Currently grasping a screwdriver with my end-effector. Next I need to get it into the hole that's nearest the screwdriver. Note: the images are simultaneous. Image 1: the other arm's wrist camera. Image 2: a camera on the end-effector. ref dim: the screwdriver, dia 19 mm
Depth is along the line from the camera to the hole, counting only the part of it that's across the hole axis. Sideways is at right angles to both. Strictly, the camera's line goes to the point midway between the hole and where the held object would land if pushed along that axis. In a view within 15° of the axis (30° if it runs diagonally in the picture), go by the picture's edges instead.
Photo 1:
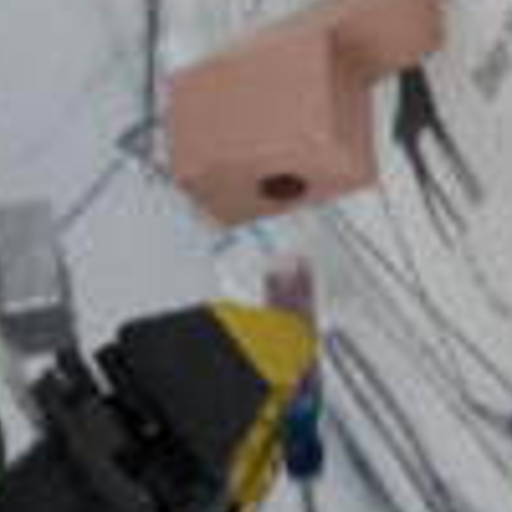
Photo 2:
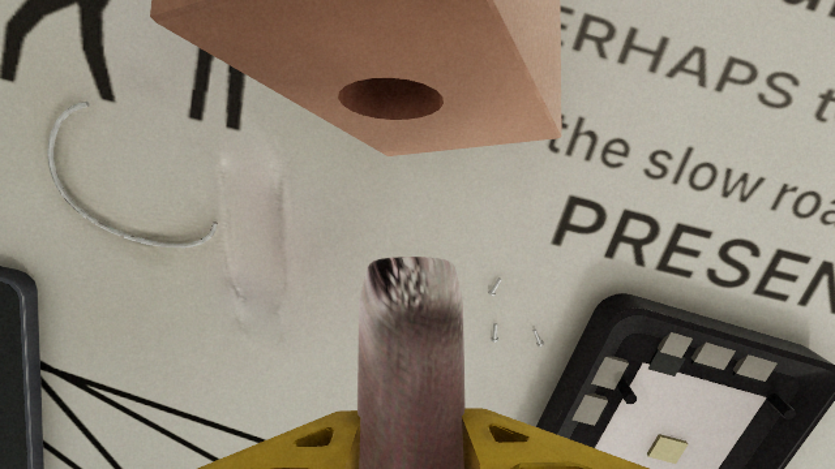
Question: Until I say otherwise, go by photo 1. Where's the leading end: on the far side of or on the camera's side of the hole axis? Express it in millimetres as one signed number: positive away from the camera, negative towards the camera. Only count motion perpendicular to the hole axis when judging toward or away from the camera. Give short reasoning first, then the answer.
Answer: Photo 1: leading end at [287, 257], hole at [283, 187]
Photo 2: leading end at [411, 256], hole at [391, 101]
Let g be the gap along the axis, d the offset away from photo 1's camera, and s the offset to the right in photo 1
s ≈ -0.5 mm
In photo 1 it looks 24.8 mm out along the axis: 0.89 g + 0.46 d = 24.8
In photo 2 it looks 4.8 mm across the axis (right is positive): -1.0 d + 0.05 s = 4.8
Solving: g = 30.4 mm, d = -4.8 mm
Answer: -4.8
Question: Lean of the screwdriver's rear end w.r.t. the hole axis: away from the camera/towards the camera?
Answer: Towards
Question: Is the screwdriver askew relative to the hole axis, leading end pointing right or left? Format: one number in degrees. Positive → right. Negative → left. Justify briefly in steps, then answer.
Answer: Leading end at [287, 257]
50 mm back along its center line: [296, 389]
If it were straight, that would be at [302, 390]
The difference has a component of 6.1 px left
At about 2.67 px/mm, that's 6.1 / 2.67 = 2.3 mm
Its rear end leans asin(2.3 / 50) = 3° that way, so its leading end points right
Answer: 3
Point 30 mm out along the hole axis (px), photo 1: [289, 262]
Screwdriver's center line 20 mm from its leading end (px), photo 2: [411, 367]
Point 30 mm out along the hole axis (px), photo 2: [385, 253]
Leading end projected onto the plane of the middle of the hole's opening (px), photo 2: [415, 100]
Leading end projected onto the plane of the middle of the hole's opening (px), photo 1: [281, 181]
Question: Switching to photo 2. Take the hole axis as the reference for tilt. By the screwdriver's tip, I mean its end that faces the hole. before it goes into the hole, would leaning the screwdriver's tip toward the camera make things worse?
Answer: no
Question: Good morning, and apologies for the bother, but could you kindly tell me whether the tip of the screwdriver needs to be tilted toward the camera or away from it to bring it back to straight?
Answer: Toward
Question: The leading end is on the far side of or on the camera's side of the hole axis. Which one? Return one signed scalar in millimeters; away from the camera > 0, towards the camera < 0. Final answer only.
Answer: -0.6
